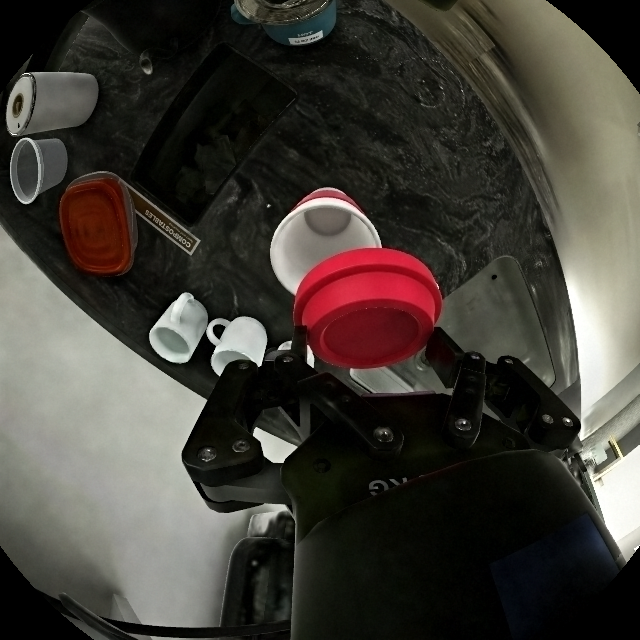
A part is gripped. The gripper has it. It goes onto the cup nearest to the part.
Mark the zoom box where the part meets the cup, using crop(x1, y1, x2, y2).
crop(230, 110, 540, 420)
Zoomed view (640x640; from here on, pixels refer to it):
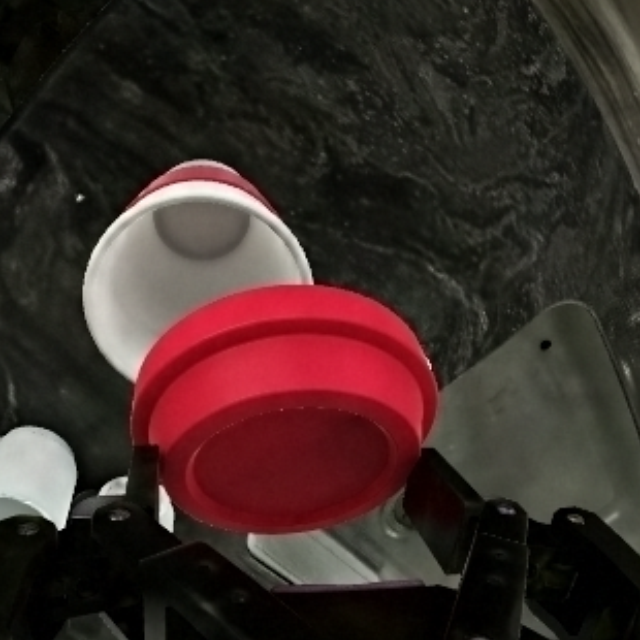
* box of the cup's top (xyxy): [83, 191, 314, 403]
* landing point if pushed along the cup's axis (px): [269, 334]
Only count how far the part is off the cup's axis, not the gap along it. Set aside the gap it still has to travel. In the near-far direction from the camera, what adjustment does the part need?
Move it nearer the camera.
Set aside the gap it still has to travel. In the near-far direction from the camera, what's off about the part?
It's too far from the camera.
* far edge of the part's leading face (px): [281, 477]
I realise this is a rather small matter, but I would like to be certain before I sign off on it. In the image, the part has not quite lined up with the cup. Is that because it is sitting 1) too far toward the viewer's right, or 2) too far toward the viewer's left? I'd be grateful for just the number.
1
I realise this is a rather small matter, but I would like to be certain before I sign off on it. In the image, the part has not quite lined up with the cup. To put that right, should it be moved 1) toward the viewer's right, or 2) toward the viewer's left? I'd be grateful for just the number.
2
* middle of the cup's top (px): [198, 305]
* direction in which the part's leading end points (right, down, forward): [0.00, -0.80, 0.60]
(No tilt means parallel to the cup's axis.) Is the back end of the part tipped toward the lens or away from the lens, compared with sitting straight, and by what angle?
Away from the lens, 17.1°
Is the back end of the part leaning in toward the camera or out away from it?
away
